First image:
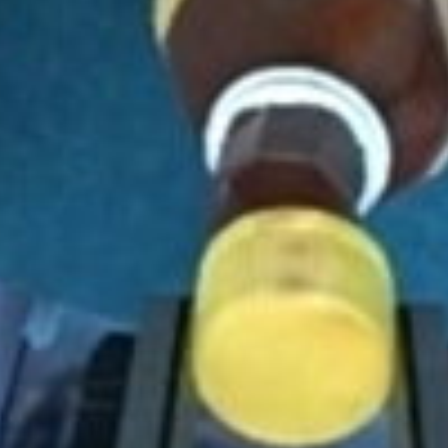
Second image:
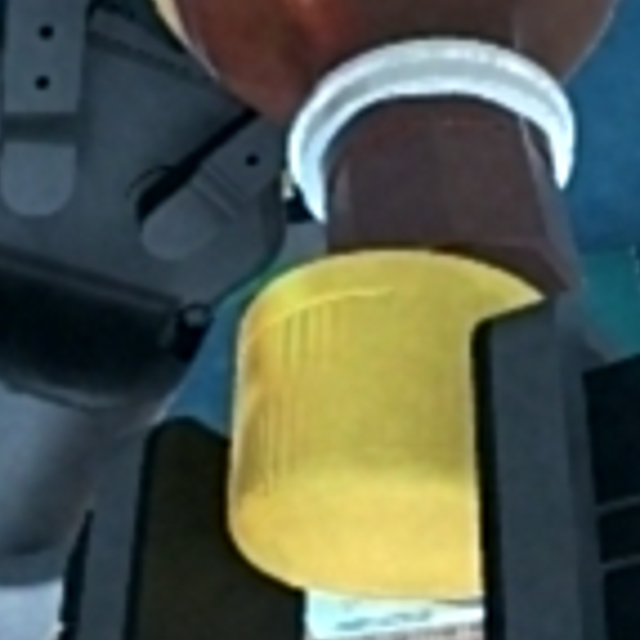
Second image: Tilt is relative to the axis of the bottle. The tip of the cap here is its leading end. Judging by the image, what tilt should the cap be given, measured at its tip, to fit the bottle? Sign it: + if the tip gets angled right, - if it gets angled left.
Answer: -6°
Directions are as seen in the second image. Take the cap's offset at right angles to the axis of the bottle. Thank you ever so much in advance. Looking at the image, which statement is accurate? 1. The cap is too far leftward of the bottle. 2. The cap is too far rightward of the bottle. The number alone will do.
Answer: 1
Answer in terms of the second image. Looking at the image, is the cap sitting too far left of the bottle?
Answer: Yes
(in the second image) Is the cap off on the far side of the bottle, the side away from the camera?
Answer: No
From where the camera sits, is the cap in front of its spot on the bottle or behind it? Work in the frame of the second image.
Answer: in front
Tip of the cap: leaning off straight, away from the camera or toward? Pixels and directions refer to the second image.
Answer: Away
